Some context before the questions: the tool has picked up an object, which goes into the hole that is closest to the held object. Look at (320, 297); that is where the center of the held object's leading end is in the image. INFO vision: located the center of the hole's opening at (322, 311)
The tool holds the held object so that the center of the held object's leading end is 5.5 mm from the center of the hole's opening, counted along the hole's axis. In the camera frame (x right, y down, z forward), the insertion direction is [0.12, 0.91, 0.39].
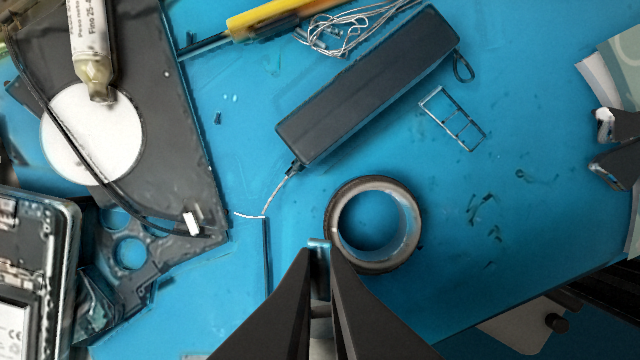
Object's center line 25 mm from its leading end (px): (319, 249)
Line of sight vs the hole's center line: 43°
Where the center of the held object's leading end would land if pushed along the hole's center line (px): (322, 307)
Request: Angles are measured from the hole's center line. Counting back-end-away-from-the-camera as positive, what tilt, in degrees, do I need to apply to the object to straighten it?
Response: 4 degrees
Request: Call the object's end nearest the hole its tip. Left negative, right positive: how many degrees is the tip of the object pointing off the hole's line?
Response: -5°
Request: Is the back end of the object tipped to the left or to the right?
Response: right
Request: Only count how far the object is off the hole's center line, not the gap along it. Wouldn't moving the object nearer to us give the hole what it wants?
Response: Yes
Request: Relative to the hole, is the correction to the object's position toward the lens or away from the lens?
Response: Toward the lens
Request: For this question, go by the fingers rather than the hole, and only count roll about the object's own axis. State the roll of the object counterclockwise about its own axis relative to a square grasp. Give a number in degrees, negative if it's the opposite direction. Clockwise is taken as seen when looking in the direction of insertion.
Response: -15
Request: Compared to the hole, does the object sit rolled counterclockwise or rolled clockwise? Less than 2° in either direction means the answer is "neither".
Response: Clockwise
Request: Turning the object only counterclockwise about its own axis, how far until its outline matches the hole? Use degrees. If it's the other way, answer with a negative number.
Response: 17
